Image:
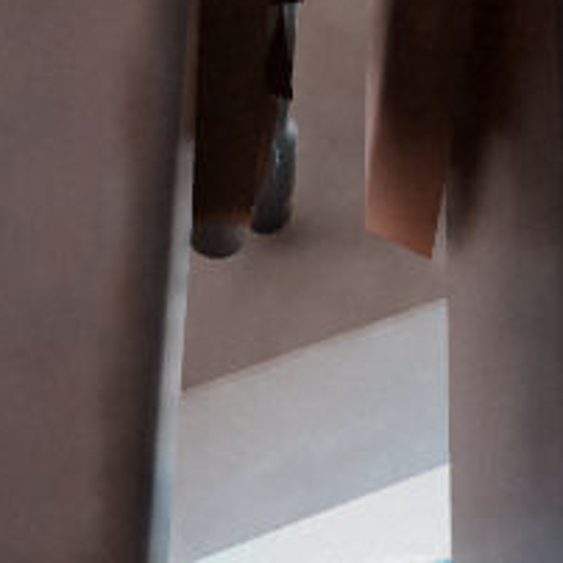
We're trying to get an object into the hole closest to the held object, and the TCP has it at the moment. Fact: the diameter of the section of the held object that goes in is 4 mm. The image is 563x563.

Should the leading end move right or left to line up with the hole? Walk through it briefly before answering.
Leading end at (264, 219), hole at (216, 231)
Gap along the axis ≈ 0.0 mm
Pushed straight in, it lands at (264, 219)
Its miss has a component of 46.7 px right
Scale that way ≈ 13.42 px/mm
Offset = 46.7 / 13.42 = 3.5 mm
Answer: left
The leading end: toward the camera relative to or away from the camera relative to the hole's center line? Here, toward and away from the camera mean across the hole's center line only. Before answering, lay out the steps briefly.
Leading end at (264, 219), hole at (216, 231)
Gap along the axis ≈ 0.0 mm
Pushed straight in, it lands at (264, 219)
Its miss has a component of 17.5 px away from the camera
Scale that way ≈ 11.4 px/mm
Offset = 17.5 / 11.4 = 1.5 mm
Answer: away
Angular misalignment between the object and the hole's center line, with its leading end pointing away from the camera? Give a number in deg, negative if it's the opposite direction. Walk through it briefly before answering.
If it were straight, the object would be seen about 36° from end-on
It's seen about 26° from end-on
Its rear end leans 36 - 26 = 10° toward the camera, so its leading end points away from the camera
Answer: 10
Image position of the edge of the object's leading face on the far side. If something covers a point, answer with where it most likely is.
(266, 195)
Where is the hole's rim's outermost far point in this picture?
(219, 205)
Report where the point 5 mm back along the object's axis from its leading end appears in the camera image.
(267, 187)
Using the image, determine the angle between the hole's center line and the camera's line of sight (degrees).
36
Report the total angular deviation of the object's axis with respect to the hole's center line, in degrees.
10
